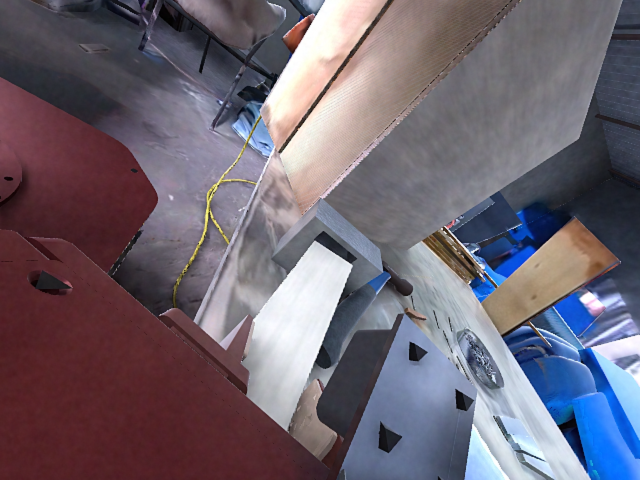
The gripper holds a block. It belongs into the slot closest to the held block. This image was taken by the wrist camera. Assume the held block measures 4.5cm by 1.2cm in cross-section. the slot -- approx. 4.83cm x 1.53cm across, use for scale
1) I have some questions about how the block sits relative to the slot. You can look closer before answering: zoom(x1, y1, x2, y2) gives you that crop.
zoom(170, 180, 460, 470)
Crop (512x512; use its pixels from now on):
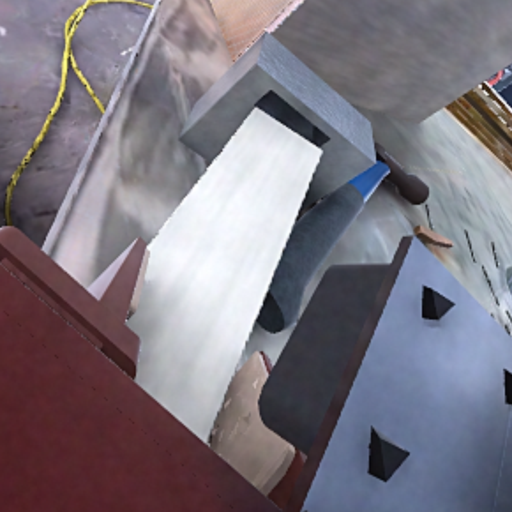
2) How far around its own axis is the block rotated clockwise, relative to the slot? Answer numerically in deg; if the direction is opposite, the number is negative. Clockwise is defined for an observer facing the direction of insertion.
-15
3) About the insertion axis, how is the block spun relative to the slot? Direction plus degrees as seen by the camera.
CCW 15°
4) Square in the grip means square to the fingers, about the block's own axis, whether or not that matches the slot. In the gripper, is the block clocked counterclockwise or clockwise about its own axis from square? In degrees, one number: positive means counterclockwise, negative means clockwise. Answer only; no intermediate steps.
16
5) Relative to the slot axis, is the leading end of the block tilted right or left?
Right
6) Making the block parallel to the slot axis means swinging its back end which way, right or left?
Right
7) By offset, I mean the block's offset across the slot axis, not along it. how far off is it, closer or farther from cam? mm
farther, 3 mm
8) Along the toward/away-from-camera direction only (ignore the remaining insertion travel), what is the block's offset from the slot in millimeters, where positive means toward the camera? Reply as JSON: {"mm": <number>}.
{"mm": -3}
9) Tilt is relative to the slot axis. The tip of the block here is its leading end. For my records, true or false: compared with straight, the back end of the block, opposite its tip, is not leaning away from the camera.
True
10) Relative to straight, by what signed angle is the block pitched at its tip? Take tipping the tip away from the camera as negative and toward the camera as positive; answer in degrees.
-4°
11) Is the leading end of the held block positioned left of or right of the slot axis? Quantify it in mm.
Left, 4 mm
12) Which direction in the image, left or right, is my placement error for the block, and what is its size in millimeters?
Left, 4 mm
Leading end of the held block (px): (284, 135)
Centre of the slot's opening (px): (292, 122)
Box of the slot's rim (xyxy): [253, 89, 331, 152]
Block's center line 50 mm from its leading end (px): (252, 191)
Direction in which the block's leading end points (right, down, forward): [0.34, -0.46, 0.82]
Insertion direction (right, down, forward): [0.13, -0.56, 0.82]
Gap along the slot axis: 9 mm
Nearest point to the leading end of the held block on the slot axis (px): (291, 132)
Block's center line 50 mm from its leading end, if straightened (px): (275, 202)
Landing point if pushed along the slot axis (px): (286, 125)
